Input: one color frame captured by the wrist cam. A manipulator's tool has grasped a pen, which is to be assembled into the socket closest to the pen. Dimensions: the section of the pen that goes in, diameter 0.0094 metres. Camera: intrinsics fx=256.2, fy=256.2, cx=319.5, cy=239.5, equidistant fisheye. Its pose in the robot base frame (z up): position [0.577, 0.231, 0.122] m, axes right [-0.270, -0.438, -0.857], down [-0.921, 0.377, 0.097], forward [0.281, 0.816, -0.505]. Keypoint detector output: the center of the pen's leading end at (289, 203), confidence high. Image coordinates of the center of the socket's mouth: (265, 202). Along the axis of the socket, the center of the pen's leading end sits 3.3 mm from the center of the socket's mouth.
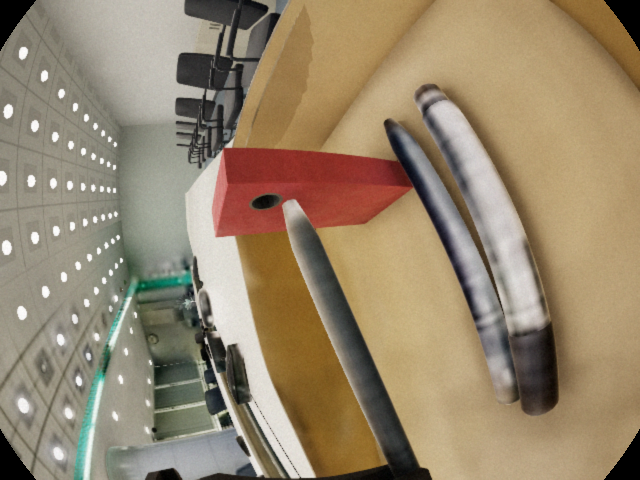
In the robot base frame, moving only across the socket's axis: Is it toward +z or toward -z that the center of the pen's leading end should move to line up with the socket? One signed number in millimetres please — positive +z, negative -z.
+7.7
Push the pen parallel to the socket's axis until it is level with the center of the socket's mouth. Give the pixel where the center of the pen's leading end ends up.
(287, 196)
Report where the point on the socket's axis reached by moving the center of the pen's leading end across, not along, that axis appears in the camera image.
(267, 209)
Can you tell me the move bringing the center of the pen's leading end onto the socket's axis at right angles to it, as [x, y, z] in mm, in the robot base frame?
[0.0, 4.2, 7.7]
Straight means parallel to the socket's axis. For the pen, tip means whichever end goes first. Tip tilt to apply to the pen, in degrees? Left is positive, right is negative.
-7°
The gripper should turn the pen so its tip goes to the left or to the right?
So the tip goes to the right.
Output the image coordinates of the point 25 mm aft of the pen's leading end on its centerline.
(314, 262)
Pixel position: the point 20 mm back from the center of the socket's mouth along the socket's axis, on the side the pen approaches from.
(276, 250)
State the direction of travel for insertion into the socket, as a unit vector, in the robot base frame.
[1.00, 0.00, 0.00]
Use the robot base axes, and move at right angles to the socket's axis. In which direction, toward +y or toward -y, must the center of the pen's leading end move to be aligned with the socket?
+y
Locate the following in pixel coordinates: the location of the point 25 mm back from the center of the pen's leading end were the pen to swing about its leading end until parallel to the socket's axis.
(305, 265)
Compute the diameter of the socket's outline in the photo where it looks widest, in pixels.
28 px
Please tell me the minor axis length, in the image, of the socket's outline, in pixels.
13 px
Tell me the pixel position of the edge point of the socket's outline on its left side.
(252, 205)
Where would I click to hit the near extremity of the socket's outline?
(263, 195)
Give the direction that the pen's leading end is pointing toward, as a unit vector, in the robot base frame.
[0.99, 0.05, 0.12]
